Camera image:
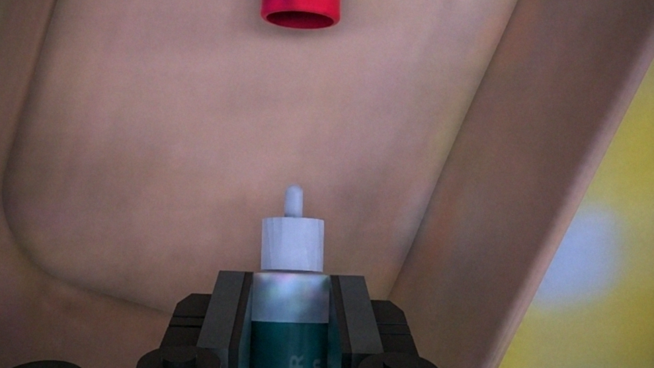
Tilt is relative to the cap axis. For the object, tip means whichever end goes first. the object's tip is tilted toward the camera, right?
no

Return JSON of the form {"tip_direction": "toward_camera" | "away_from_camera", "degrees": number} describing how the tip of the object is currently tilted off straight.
{"tip_direction": "away_from_camera", "degrees": 5}

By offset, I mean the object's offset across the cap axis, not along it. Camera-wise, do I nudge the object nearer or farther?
nearer
